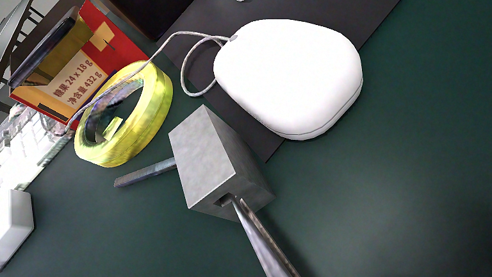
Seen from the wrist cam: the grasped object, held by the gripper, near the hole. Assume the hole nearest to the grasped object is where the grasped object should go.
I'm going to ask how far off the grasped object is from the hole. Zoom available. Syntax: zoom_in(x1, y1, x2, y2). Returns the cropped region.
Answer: zoom_in(200, 167, 310, 277)
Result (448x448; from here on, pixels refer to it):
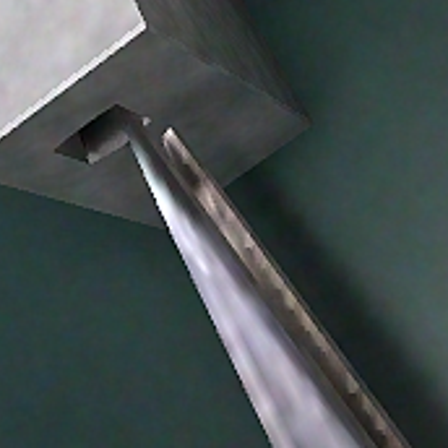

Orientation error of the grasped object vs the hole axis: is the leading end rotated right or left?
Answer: left

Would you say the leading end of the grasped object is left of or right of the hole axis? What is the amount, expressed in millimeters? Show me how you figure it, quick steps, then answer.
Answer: Leading end at (151, 128), hole at (104, 135)
Gap along the axis ≈ 1.9 mm
Pushed straight in, it lands at (144, 114)
Its miss has a component of 45.8 px right
Scale that way ≈ 9.66 px/mm
Offset = 45.8 / 9.66 = 4.7 mm
Final answer: right, 4.7 mm

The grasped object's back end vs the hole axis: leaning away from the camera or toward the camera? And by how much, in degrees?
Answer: toward, 5°

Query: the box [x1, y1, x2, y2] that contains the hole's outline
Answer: [54, 104, 149, 164]

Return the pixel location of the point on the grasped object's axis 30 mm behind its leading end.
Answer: (313, 401)

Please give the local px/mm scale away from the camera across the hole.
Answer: 4.5

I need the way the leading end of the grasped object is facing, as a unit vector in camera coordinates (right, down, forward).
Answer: [-0.47, -0.56, 0.68]

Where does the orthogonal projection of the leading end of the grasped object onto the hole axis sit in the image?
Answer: (110, 150)

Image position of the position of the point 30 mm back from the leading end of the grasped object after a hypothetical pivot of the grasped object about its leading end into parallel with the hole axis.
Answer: (282, 430)

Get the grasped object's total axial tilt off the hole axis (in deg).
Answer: 8°
